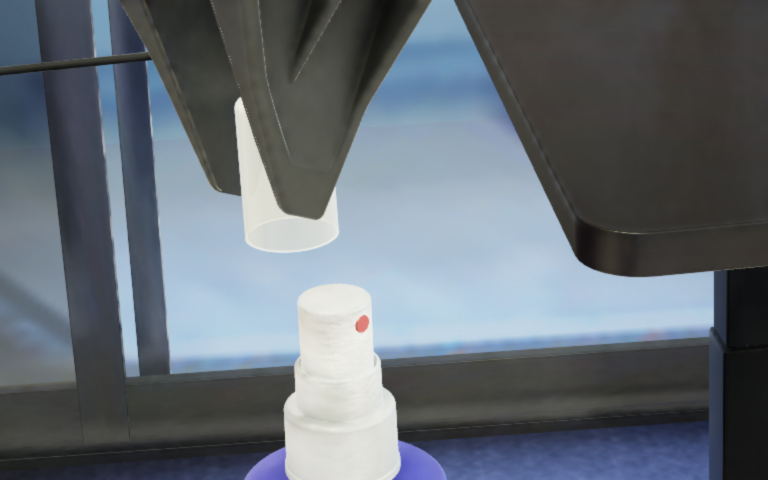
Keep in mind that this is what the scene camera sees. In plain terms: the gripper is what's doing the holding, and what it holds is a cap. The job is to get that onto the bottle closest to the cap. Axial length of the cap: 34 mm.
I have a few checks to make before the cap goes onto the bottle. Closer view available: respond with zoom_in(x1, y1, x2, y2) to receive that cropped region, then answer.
zoom_in(190, 160, 410, 380)
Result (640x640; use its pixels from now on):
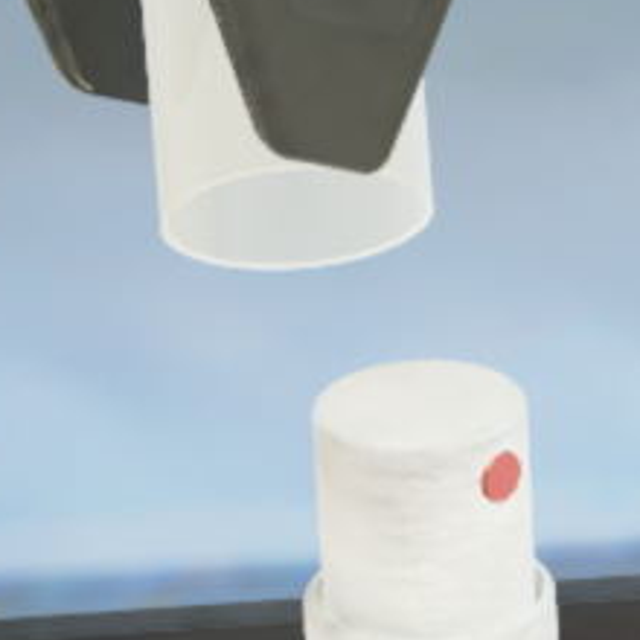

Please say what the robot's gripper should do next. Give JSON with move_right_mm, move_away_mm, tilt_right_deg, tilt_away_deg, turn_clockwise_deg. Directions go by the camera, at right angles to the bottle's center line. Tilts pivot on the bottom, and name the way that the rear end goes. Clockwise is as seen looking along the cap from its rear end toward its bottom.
{"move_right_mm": 8.9, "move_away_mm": -7.2, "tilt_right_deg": 1, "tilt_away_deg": 0, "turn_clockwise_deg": 0}
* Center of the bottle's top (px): (419, 399)
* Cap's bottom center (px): (296, 217)
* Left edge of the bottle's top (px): (311, 406)
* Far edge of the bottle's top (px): (415, 355)
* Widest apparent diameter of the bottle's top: 213 px
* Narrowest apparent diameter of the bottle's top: 87 px
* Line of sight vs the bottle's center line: 66.0 degrees
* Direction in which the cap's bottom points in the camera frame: [0.06, 0.92, 0.38]
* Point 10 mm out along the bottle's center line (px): (412, 285)
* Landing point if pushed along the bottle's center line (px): (307, 370)
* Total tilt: 0.6 degrees
